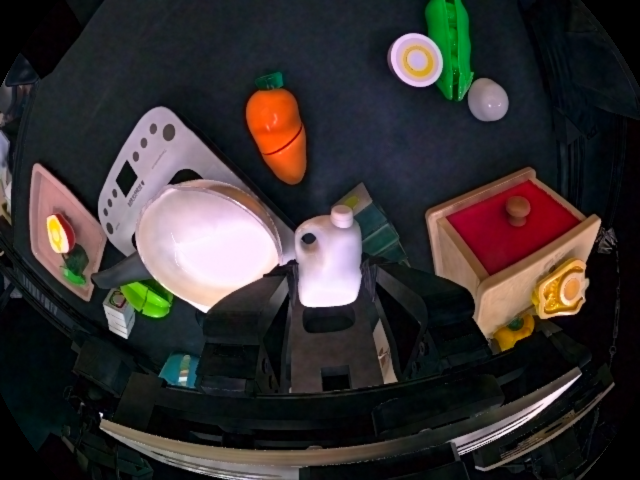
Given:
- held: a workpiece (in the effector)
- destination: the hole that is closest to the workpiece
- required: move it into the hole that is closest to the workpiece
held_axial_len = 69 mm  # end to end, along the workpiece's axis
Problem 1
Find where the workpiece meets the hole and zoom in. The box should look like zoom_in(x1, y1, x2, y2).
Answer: zoom_in(200, 200, 420, 420)
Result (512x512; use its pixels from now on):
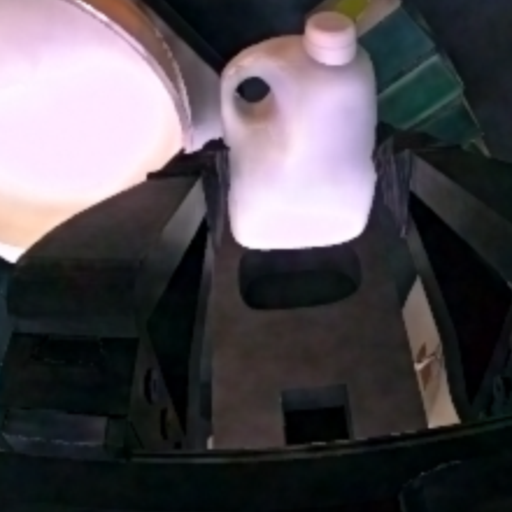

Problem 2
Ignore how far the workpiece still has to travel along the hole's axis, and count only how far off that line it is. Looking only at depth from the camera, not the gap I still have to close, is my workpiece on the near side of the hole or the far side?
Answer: It's on the near side.
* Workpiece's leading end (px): [298, 214]
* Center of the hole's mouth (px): [299, 273]
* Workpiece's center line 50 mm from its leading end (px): [302, 85]
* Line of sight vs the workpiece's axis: 40°
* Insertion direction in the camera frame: [0.07, 0.79, 0.60]
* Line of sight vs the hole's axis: 35°
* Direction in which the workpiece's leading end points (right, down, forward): [0.00, 0.79, 0.61]
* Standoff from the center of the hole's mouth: 4.08 cm
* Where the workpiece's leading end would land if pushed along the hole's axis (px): [302, 286]
